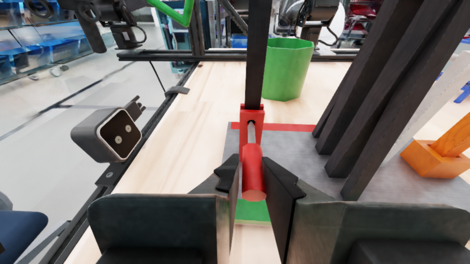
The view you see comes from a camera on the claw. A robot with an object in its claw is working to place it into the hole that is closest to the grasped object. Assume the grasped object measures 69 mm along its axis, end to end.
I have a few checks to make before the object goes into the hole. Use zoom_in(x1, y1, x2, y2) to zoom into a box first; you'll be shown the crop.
zoom_in(210, 90, 310, 190)
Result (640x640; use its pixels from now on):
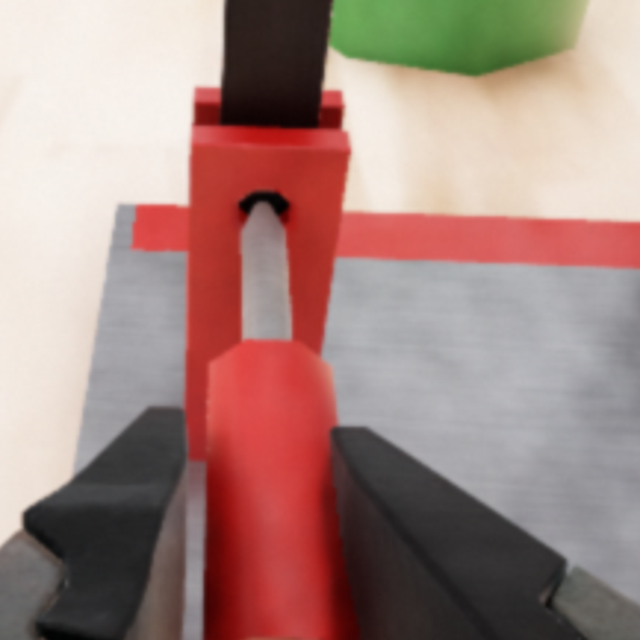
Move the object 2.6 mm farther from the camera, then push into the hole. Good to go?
Yes. It's already straight, so go ahead.
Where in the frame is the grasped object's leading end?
[262, 207]
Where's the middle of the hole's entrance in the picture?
[264, 215]
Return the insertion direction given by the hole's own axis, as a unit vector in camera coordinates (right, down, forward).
[0.06, -0.65, 0.76]
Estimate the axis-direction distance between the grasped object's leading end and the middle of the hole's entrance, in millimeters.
1.6
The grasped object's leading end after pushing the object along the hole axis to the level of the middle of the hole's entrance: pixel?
[262, 201]
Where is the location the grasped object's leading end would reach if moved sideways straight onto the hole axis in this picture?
[264, 222]
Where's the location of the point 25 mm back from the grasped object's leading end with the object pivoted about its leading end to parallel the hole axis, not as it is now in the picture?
[265, 329]
